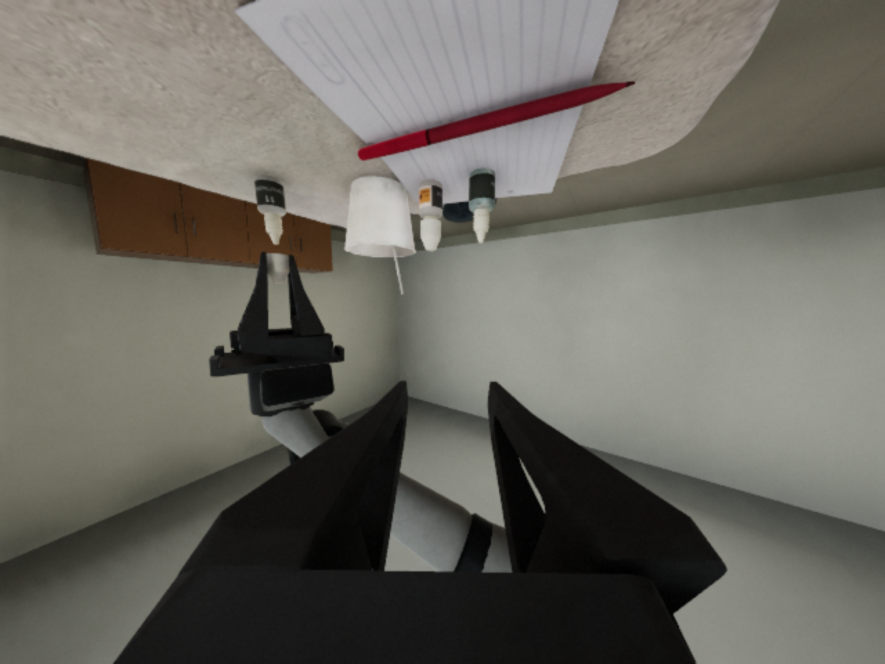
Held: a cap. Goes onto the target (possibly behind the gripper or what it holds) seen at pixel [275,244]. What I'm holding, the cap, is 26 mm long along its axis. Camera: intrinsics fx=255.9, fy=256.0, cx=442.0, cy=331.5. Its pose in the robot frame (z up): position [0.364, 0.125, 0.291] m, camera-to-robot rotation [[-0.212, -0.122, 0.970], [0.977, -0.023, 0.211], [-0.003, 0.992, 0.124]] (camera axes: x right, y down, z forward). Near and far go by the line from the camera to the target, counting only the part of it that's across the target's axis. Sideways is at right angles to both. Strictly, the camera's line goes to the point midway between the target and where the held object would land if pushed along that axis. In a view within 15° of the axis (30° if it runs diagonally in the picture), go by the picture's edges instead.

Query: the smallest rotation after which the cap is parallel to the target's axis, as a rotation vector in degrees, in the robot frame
[1, -1, 0]
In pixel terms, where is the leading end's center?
[276, 254]
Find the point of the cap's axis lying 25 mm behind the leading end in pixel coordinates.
[279, 282]
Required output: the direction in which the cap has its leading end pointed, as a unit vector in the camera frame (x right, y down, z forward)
[-0.01, -0.99, -0.15]
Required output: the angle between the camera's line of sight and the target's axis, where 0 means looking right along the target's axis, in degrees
80°
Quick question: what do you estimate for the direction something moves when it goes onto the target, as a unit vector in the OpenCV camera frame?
[0.00, -0.99, -0.12]
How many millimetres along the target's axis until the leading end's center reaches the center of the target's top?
9.8 mm
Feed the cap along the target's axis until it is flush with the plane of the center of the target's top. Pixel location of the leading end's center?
[275, 243]
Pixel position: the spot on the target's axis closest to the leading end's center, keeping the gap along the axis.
[276, 255]
